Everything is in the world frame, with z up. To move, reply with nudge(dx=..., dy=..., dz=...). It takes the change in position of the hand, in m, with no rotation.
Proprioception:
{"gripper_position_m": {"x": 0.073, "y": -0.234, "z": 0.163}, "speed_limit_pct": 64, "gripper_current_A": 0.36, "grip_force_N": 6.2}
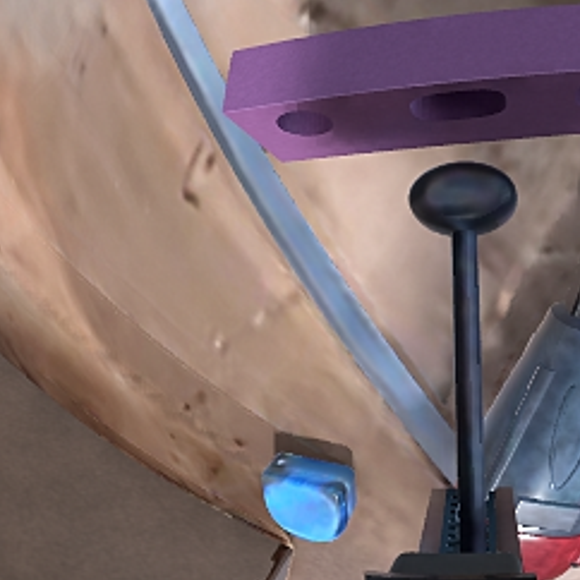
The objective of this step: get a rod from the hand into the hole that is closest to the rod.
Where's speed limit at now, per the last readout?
64%
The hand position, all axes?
{"x": 0.073, "y": -0.234, "z": 0.163}
